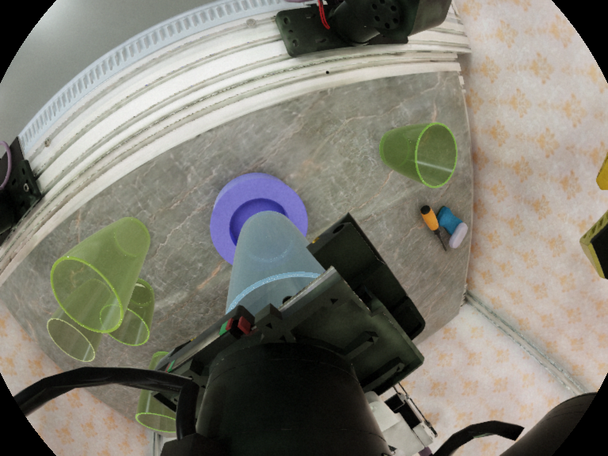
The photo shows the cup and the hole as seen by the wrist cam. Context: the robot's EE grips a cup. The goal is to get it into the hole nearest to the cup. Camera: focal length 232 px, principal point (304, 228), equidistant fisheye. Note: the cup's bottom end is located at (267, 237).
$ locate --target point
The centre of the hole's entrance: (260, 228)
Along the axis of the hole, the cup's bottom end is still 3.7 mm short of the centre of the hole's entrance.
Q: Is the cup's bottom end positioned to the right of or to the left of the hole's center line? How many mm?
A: 4.7 mm right

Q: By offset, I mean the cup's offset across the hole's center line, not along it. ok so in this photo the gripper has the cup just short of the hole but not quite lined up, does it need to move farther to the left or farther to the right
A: farther to the left

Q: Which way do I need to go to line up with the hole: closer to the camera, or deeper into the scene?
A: Closer to the camera.

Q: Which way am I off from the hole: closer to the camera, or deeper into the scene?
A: Deeper into the scene.

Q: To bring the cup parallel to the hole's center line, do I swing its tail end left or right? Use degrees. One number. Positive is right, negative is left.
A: 3

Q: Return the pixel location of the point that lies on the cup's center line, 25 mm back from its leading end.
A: (270, 247)

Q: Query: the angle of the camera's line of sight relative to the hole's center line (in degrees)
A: 22

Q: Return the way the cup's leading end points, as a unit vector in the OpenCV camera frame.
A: [-0.24, -0.37, 0.90]

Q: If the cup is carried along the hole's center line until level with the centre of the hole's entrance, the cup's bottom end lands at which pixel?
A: (267, 236)

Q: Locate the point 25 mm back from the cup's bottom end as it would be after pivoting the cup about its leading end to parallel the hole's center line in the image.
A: (271, 246)
